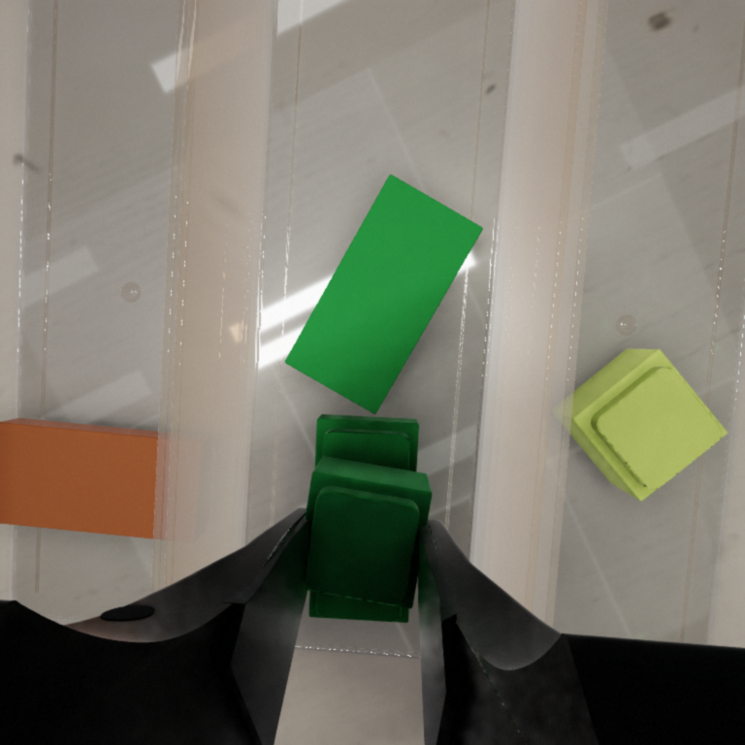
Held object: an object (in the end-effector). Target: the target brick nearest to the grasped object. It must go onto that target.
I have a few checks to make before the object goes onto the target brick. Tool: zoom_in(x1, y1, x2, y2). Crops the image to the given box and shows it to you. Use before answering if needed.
zoom_in(120, 330, 500, 710)
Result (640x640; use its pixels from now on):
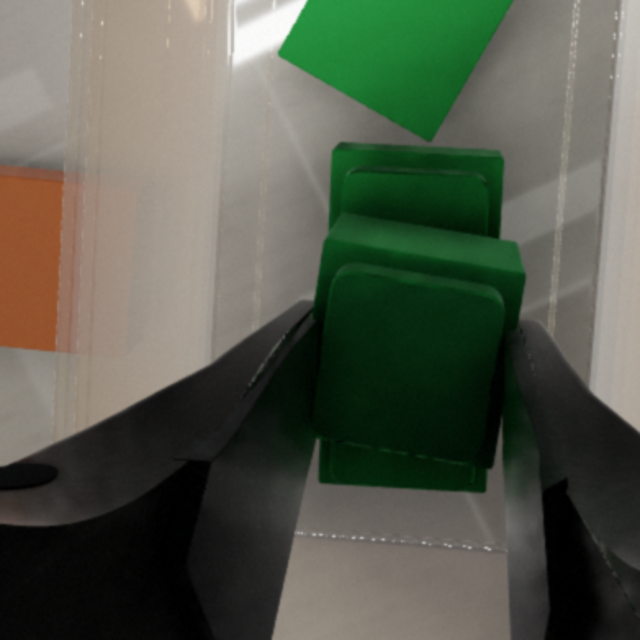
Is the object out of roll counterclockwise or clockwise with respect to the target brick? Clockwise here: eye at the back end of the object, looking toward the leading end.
clockwise
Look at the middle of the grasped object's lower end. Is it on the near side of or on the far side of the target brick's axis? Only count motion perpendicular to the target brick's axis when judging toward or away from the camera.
near side
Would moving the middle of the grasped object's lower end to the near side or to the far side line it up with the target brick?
far side
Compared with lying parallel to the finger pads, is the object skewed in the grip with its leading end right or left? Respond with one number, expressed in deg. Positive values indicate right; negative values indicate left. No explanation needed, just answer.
0
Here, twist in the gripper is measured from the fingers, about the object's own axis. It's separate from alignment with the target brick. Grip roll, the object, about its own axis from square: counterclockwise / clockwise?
clockwise
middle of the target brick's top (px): x=408, y=333
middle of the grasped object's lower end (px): x=415, y=313
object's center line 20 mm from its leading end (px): x=408, y=357
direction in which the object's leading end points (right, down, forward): [0.04, -0.06, 1.00]
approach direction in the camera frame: [0.02, -0.06, 1.00]
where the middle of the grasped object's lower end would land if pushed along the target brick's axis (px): x=415, y=310
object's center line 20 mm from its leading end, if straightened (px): x=410, y=358
